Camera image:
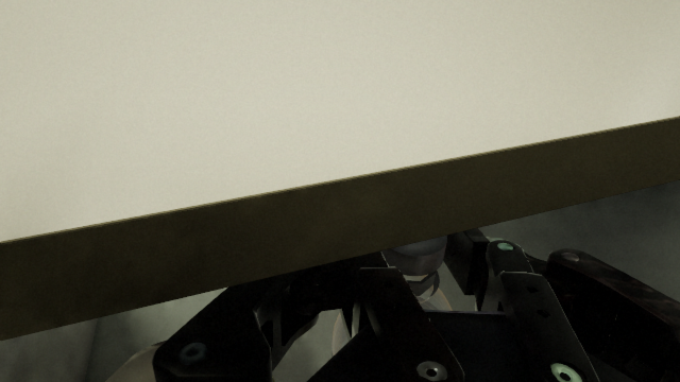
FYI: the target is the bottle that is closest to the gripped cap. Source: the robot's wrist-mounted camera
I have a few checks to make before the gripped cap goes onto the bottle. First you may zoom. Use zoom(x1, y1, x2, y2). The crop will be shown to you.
zoom(350, 180, 460, 290)
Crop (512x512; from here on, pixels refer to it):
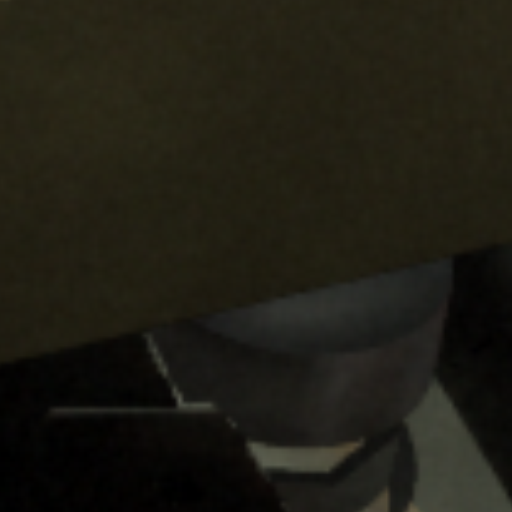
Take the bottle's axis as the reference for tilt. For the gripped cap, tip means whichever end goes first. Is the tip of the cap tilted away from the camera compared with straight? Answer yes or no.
no
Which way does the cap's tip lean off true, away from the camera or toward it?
Toward
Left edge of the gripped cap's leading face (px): [129, 309]
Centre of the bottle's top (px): [275, 387]
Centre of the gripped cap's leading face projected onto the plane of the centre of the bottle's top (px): [278, 344]
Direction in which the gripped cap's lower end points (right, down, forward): [0.00, 0.83, 0.56]
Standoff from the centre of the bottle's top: 1.0 mm
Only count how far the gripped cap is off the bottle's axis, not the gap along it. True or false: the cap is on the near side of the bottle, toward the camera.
False
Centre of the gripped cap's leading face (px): [279, 336]
